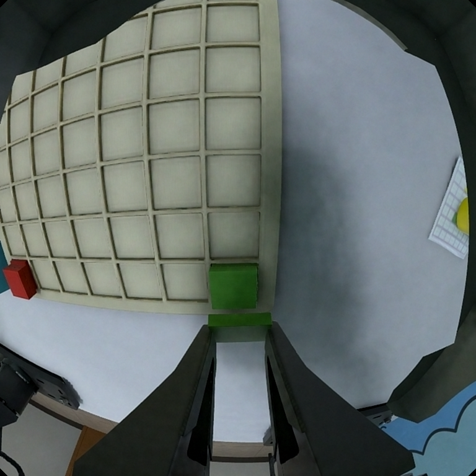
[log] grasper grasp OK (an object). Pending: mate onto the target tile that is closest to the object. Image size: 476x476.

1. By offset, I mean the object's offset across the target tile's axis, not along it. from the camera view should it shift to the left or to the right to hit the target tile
to the left

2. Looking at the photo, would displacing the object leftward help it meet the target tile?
Yes

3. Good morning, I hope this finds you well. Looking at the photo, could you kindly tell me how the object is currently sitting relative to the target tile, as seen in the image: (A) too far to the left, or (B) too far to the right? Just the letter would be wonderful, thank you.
B

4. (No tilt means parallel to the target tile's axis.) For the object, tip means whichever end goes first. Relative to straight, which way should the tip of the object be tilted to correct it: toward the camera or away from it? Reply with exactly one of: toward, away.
away

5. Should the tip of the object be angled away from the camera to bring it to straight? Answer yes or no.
yes

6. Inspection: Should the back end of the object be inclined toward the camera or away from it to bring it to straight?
The back end should be inclined 27.7° toward the camera.
